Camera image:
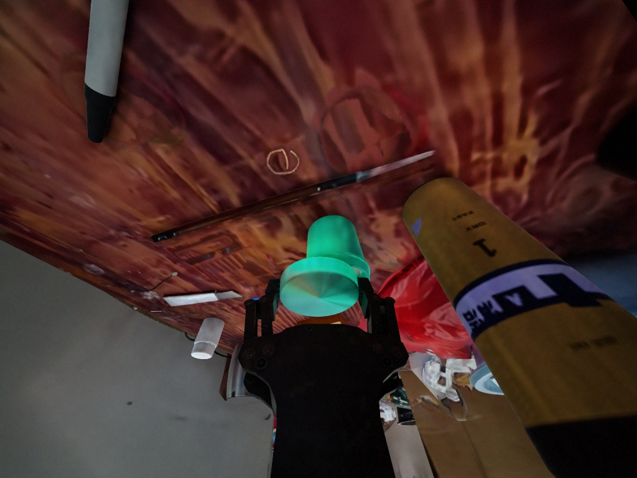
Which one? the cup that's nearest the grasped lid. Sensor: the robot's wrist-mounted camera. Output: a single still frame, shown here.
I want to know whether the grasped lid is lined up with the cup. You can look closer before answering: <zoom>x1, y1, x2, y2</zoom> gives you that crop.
<zoom>220, 170, 420, 370</zoom>
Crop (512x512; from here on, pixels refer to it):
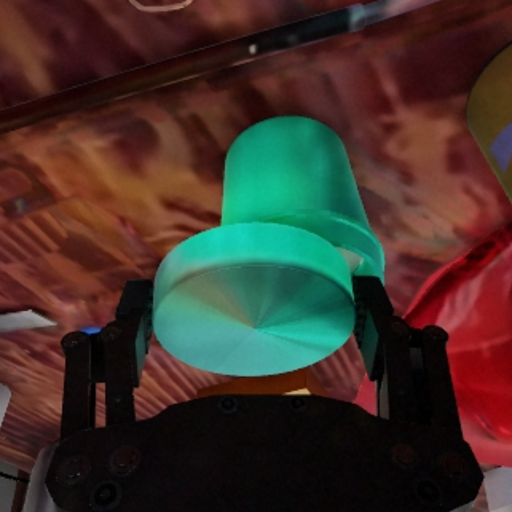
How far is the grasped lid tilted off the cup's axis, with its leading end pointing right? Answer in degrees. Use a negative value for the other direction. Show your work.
Leading end at [253, 288]
10 mm back along its center line: [254, 314]
If it were straight, that would be at [253, 314]
The difference has a component of 0.2 px right
At about 3.08 px/mm, that's 0.2 / 3.08 = 0.1 mm
Its tail end leans asin(0.1 / 10) = 1° that way, so its leading end points left
=> -1
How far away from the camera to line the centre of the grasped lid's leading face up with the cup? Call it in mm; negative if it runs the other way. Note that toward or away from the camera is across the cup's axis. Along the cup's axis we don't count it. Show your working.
Leading end at [253, 288], cup at [300, 294]
Gap along the axis ≈ 3.5 mm
Pushed straight on, it lands at [252, 279]
Its miss has a component of 17.5 px towards the camera
Scale that way ≈ 1.7 px/mm
Offset = 17.5 / 1.7 = 10.3 mm
=> 10.3
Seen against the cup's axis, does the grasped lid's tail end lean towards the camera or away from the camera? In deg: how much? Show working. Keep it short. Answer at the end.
If it were straight, the grasped lid would be seen about 54° from end-on
It's seen about 55° from end-on
Its tail end leans 55 - 54 = 1° away from the camera, so its leading end points towards the camera
=> away, 1°
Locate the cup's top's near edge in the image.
[299, 238]
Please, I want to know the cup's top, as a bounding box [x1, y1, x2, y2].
[218, 238, 384, 338]
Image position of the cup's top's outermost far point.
[301, 338]
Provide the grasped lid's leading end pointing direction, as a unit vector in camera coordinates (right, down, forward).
[-0.03, -0.67, 0.74]
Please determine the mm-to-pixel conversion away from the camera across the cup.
1.6
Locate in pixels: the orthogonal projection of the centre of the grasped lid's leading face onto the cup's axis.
[301, 302]
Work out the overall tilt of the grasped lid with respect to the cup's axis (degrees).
1°
